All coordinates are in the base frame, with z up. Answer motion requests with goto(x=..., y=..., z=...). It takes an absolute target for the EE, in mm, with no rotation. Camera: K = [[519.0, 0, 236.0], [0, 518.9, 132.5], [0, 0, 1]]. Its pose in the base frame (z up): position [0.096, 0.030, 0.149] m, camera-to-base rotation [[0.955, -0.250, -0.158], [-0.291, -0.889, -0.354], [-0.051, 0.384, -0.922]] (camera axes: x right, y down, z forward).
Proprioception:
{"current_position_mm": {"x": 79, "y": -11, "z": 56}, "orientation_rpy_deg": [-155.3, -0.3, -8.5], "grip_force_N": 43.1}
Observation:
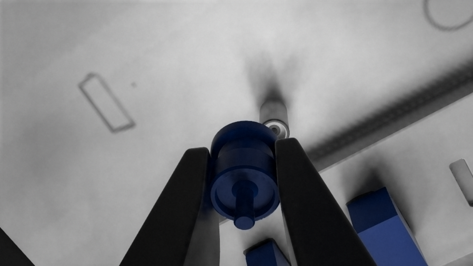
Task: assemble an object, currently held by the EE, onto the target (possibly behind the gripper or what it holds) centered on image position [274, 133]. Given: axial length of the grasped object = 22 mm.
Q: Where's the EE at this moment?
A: {"x": 79, "y": -11, "z": 56}
